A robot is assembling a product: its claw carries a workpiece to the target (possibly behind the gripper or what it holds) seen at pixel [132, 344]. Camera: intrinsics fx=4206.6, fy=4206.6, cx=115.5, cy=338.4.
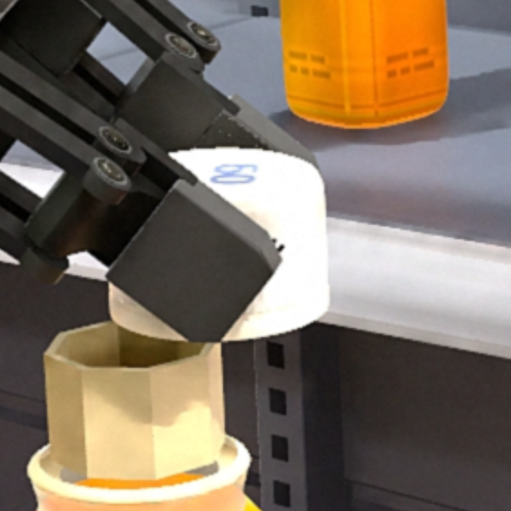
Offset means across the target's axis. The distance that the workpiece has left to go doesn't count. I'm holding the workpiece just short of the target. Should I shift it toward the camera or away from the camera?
I should shift it away from the camera.
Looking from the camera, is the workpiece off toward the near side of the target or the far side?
Near side
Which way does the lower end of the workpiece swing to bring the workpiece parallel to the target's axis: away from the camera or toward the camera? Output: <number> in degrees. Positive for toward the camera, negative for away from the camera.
0.8
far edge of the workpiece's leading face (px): (216, 275)
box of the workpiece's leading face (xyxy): [110, 275, 328, 343]
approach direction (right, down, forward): [0.05, 0.95, 0.30]
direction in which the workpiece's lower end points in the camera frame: [0.05, 0.95, 0.31]
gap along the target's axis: 0.0056 m
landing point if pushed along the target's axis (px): (221, 344)
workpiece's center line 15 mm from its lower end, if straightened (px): (214, 211)
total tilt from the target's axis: 0.9°
